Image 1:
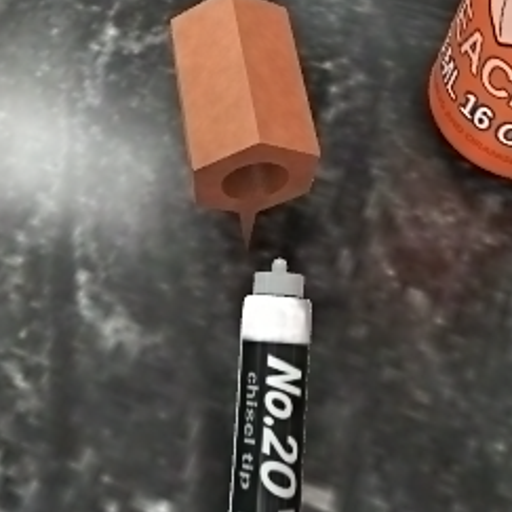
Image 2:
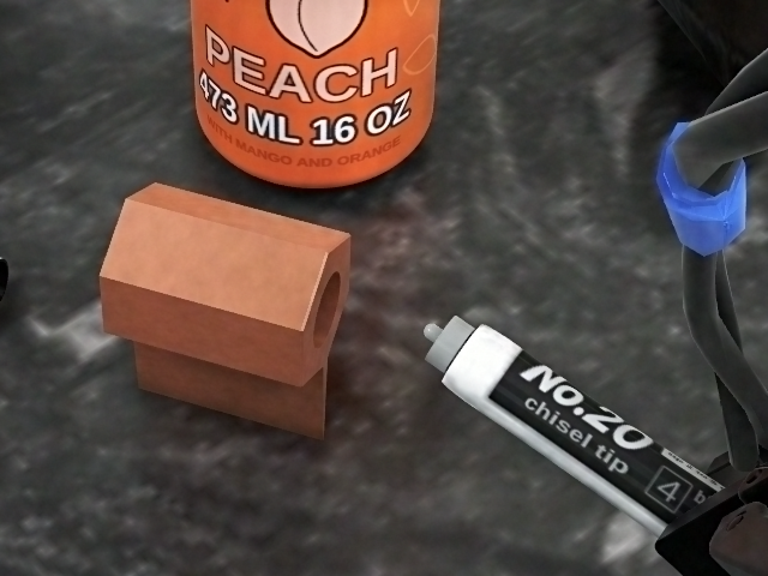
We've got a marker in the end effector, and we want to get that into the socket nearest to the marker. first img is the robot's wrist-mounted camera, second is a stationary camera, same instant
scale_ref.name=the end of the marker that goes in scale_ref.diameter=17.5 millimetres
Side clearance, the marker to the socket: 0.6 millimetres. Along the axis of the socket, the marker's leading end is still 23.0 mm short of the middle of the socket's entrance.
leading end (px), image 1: (280, 258)
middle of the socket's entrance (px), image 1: (255, 181)
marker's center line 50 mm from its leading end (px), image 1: (268, 458)
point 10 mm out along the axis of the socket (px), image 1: (261, 214)
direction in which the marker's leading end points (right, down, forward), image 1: [0.07, -0.99, 0.10]
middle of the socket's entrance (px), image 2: (327, 310)
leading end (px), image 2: (425, 327)
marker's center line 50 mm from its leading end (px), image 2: (604, 452)
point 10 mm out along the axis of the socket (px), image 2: (367, 321)
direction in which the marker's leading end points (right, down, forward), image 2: [-0.82, -0.57, 0.11]
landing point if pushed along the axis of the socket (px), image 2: (330, 301)
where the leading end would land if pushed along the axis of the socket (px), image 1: (265, 180)
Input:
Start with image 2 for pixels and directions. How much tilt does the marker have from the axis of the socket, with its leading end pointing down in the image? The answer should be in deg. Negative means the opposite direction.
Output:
-20
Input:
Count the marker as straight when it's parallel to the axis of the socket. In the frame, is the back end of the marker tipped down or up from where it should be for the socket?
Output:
down
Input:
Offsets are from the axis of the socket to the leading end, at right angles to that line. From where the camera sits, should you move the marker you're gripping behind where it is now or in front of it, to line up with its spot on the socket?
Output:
In front
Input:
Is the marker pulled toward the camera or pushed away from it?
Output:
pushed
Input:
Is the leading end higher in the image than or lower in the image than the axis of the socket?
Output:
higher
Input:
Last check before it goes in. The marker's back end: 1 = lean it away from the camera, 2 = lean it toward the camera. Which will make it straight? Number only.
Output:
2
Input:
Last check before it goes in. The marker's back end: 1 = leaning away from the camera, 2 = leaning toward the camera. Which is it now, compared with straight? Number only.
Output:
1
